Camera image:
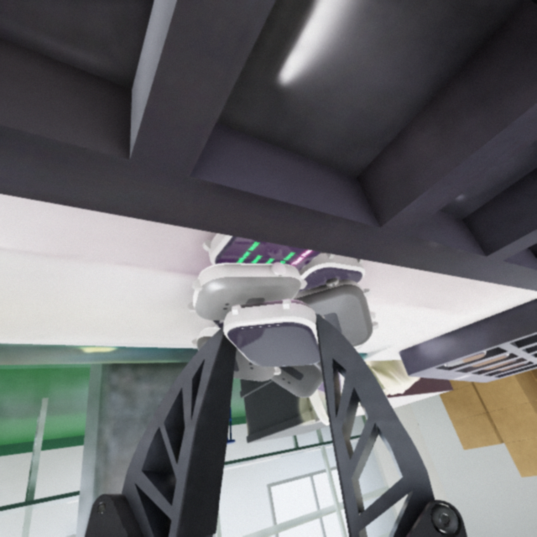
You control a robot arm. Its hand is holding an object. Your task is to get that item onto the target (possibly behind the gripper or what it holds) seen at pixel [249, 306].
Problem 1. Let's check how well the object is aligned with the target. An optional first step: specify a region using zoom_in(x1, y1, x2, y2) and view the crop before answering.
zoom_in(150, 140, 430, 420)
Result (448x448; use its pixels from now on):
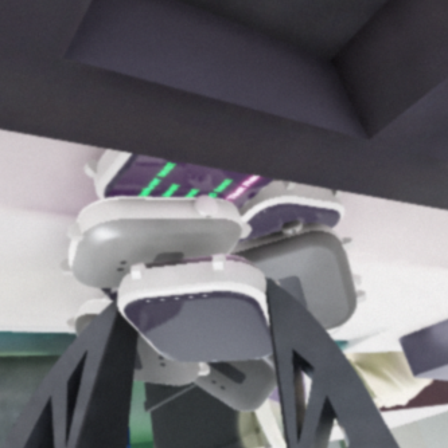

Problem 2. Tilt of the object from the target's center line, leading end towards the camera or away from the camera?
away

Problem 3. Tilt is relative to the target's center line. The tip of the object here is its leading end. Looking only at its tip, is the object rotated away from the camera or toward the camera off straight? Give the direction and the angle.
Away from the camera, 6°
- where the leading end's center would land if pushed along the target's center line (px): [199, 261]
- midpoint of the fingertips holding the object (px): [203, 303]
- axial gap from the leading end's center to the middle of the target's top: 9.3 mm
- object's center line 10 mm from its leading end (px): [204, 327]
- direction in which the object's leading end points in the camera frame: [0.05, -0.81, 0.59]

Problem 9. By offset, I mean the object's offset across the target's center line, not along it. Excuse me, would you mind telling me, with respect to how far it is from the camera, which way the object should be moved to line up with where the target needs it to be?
Nearer the camera

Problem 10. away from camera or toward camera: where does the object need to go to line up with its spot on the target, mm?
toward camera, 2.7 mm
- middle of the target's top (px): [159, 265]

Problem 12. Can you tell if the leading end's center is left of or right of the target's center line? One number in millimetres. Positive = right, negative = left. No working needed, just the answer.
10.9
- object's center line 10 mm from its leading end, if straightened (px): [214, 327]
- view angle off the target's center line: 65 deg
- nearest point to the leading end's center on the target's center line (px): [165, 297]

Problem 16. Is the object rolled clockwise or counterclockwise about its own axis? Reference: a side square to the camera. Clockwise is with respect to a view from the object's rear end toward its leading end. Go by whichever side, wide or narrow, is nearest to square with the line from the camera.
counterclockwise
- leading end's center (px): [206, 292]
